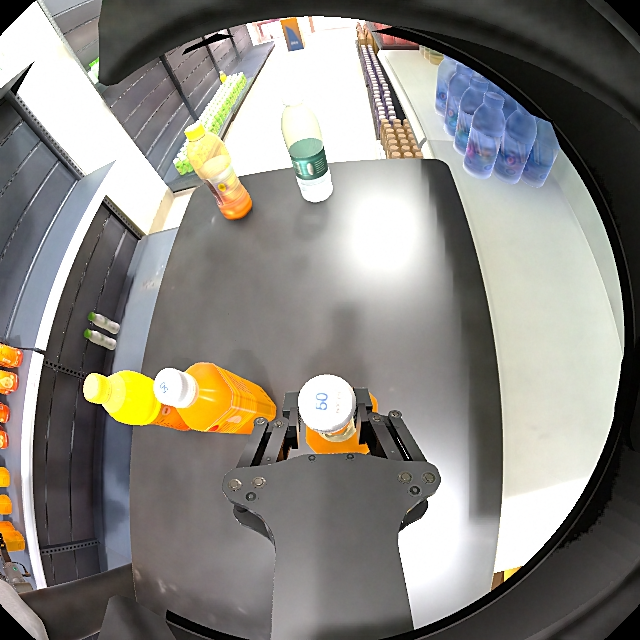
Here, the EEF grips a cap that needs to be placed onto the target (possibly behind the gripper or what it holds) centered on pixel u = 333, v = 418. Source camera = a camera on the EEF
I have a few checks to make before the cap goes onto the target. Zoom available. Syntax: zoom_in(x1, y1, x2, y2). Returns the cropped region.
zoom_in(280, 350, 380, 450)
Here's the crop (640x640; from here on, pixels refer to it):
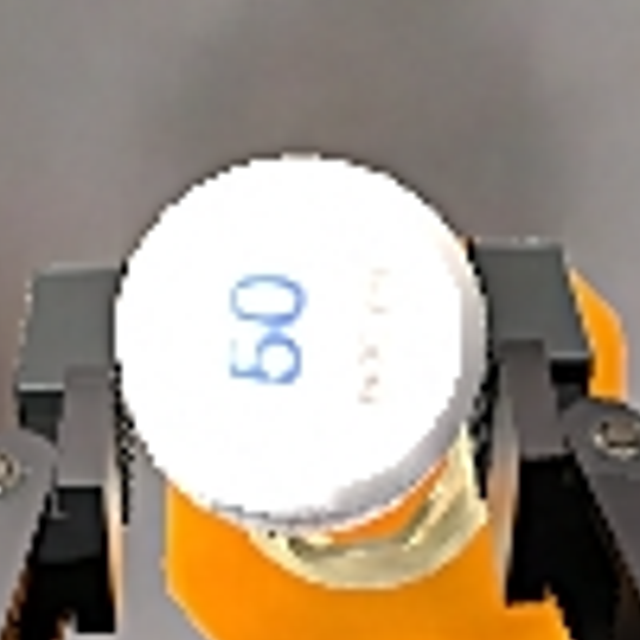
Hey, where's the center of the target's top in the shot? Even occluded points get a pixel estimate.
(342, 440)
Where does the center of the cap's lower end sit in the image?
(298, 368)
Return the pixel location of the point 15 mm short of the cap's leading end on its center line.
(300, 342)
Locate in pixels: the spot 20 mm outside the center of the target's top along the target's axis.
(316, 430)
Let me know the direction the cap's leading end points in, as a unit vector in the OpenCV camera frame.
[0.01, 0.44, 0.90]
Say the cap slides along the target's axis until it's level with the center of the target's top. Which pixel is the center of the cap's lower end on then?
(333, 388)
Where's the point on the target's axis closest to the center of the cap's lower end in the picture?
(308, 427)
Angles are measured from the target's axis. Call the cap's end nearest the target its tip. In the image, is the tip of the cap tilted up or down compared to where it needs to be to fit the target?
down
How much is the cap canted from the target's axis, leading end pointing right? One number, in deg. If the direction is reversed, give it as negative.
-9
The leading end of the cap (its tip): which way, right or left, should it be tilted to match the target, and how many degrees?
Right, 9°
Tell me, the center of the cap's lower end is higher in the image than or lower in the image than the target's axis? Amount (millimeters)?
6 mm higher
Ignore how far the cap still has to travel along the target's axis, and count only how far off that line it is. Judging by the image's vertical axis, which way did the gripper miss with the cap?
Up
